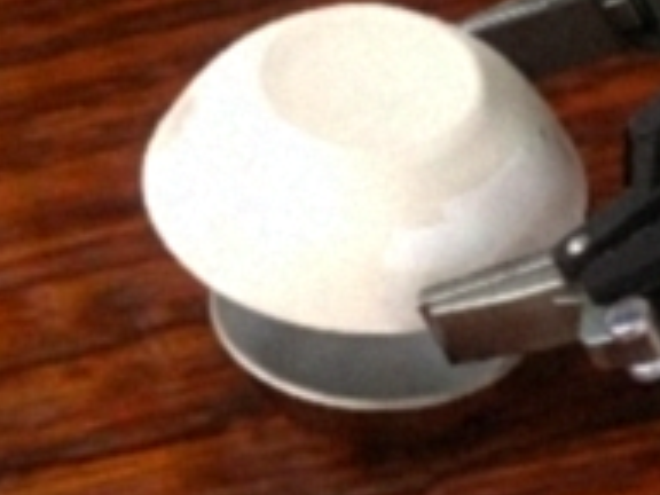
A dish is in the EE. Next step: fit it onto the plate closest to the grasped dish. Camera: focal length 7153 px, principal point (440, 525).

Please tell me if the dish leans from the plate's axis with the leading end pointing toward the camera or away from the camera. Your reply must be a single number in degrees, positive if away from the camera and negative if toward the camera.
+3
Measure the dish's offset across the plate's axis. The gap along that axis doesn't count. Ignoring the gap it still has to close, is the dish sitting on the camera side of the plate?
Yes
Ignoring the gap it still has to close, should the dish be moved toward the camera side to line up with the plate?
No
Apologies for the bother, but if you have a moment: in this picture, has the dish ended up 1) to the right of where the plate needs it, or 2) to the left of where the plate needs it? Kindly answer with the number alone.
2
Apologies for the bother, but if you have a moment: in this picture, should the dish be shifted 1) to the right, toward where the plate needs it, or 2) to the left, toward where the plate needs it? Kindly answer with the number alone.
1
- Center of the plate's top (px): (376, 299)
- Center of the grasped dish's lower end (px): (364, 187)
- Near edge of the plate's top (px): (372, 407)
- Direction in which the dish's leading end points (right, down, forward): [-0.03, 0.72, 0.69]
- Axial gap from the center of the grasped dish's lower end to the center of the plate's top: 35.9 mm
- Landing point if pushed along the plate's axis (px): (361, 310)
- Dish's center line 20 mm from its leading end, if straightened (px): (367, 116)
